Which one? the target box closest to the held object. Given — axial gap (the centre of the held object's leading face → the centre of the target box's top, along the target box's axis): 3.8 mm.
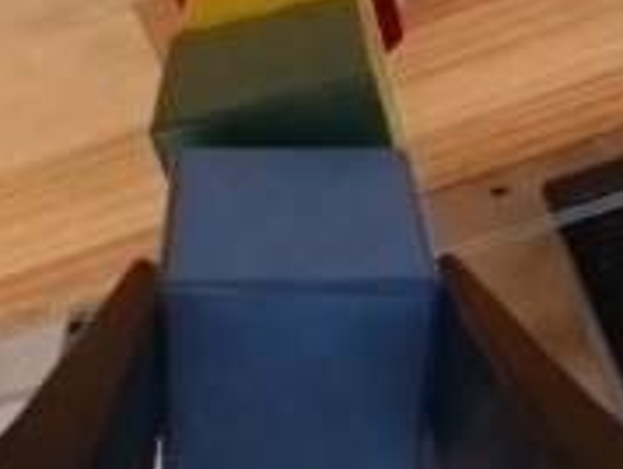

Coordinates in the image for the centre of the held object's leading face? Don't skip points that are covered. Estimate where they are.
(289, 248)

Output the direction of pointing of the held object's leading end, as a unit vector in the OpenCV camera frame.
[-0.10, -0.45, 0.89]

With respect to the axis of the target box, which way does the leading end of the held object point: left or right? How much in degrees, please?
Left, 1°

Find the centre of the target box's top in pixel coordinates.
(289, 197)

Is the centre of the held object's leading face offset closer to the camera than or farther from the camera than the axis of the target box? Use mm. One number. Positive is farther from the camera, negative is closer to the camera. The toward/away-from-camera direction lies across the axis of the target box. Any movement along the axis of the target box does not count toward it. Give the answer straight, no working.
+5.2

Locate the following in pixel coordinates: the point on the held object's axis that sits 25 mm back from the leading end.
(296, 386)

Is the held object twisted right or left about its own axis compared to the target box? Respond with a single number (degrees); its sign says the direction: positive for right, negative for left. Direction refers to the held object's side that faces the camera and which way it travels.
+16

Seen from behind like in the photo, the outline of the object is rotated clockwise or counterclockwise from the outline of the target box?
clockwise

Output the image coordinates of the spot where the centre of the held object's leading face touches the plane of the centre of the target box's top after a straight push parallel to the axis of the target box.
(289, 231)
